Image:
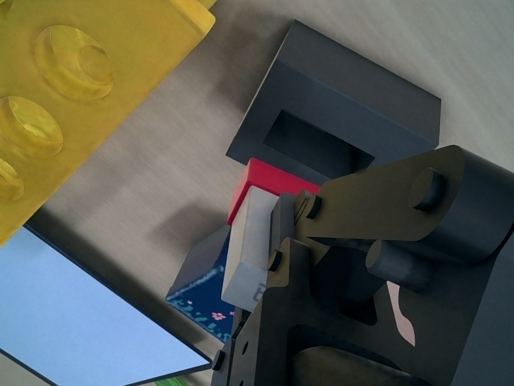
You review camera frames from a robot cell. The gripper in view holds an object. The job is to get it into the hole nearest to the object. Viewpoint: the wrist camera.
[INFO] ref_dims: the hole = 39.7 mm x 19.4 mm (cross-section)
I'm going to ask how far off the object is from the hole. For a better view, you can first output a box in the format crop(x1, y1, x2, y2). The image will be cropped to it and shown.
crop(210, 60, 440, 290)
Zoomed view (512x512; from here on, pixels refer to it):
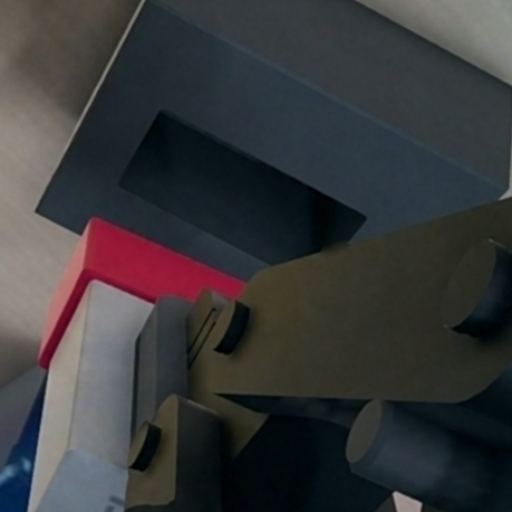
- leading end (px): (176, 307)
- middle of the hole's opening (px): (239, 200)
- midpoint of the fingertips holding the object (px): (185, 429)
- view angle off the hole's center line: 39°
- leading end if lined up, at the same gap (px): (208, 302)
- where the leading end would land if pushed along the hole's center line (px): (210, 206)
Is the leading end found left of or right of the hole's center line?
left
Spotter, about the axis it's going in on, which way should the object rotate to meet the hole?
Clockwise
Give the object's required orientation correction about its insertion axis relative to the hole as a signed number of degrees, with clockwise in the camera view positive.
2°
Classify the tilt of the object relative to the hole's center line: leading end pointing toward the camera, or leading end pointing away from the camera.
away
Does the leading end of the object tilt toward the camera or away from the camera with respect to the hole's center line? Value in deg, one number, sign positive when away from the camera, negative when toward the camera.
+21
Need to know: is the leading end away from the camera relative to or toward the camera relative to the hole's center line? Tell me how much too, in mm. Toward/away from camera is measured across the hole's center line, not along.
away, 3.2 mm
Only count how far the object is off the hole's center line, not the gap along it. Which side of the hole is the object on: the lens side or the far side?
the far side
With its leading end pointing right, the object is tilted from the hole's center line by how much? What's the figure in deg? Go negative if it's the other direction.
-8
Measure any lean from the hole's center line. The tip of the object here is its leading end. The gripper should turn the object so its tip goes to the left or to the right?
So the tip goes to the right.
